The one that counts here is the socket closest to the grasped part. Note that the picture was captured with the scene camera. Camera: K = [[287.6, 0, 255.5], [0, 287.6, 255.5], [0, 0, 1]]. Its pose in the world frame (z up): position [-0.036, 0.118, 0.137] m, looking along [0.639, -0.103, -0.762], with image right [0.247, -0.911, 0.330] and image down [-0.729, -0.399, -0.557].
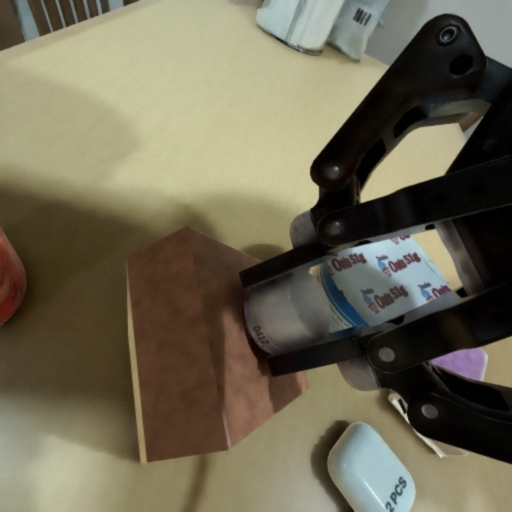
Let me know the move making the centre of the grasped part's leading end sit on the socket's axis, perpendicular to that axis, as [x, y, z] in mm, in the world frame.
[-3.0, -2.5, -1.0]

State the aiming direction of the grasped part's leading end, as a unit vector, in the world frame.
[-0.07, 0.45, -0.89]

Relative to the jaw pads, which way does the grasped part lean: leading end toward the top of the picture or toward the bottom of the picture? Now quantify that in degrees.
0°

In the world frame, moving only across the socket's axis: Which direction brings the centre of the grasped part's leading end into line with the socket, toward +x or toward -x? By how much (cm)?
0.3 cm -x

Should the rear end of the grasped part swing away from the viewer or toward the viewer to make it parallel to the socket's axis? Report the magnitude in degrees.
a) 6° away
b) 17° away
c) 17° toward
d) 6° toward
b

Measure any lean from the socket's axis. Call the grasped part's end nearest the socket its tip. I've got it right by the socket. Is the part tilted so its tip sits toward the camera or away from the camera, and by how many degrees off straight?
Tip away from the camera, 17°

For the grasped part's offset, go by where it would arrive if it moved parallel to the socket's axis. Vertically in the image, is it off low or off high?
High
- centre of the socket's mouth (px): [260, 329]
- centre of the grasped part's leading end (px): [269, 317]
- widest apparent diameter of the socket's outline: 75 px
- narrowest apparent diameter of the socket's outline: 29 px
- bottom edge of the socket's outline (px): [271, 366]
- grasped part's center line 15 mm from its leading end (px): [295, 308]
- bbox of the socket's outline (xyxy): [242, 294, 277, 367]
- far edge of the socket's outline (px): [273, 324]
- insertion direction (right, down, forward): [-0.87, 0.35, 0.33]
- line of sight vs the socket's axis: 67°
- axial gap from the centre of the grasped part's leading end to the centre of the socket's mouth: 0.6 cm
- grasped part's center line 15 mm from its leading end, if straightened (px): [299, 307]
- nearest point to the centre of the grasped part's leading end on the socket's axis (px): [271, 325]
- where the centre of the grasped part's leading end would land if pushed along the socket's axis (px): [258, 320]
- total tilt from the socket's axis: 17°
